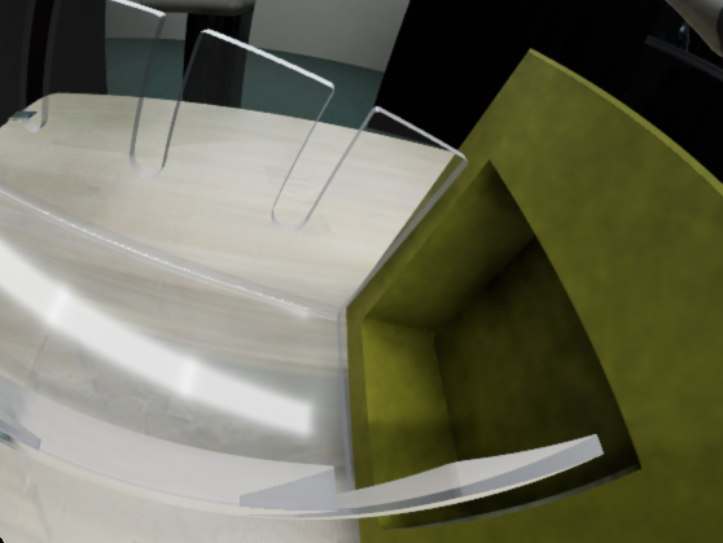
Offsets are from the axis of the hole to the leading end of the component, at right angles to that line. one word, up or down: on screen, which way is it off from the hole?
up
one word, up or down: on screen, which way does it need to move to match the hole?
down
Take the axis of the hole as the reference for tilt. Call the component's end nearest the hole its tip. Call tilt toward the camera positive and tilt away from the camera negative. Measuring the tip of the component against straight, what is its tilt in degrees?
-3.9°
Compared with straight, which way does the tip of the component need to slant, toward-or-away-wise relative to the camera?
Toward the camera
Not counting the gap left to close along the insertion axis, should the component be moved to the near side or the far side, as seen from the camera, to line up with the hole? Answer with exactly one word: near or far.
near
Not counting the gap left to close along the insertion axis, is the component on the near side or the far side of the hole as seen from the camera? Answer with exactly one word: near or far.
far
